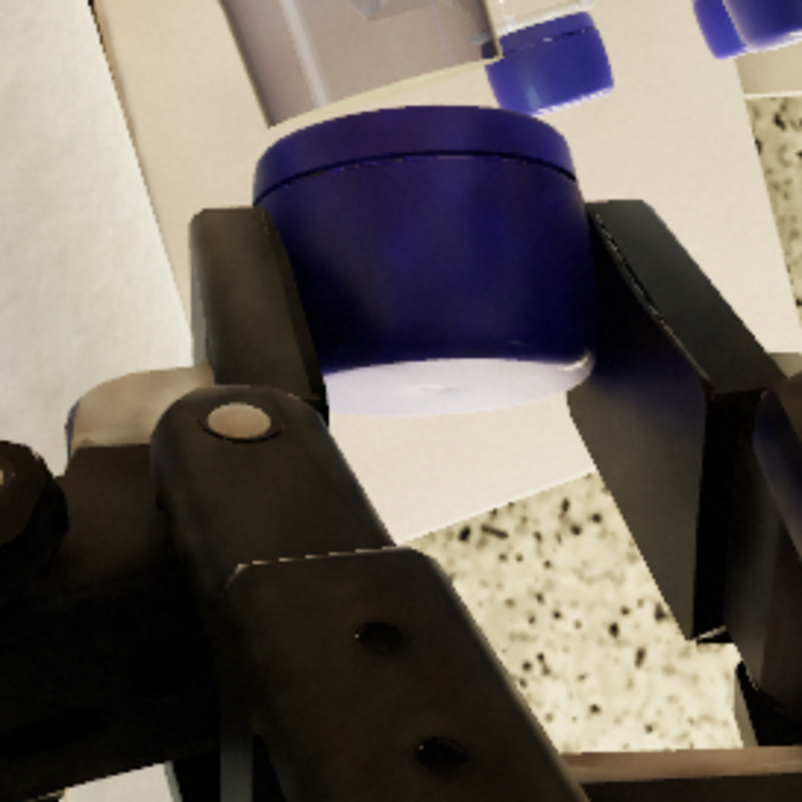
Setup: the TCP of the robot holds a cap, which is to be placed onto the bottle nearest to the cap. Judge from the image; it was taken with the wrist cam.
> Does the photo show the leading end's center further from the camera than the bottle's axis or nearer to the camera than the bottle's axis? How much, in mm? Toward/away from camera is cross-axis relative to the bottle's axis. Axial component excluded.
Unclear from this view: somewhere between 14.0 mm nearer and 10.0 mm further. I'd look again from closer, or from another side.

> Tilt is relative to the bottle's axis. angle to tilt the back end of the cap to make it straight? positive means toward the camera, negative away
-18°

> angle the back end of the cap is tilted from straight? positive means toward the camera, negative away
+18°
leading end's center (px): (408, 155)
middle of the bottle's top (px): (383, 95)
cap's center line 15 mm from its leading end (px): (424, 313)
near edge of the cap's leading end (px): (403, 103)
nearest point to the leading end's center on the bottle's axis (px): (404, 157)
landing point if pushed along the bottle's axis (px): (388, 93)
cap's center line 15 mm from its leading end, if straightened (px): (460, 311)
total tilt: 21°
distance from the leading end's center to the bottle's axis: 0.5 mm
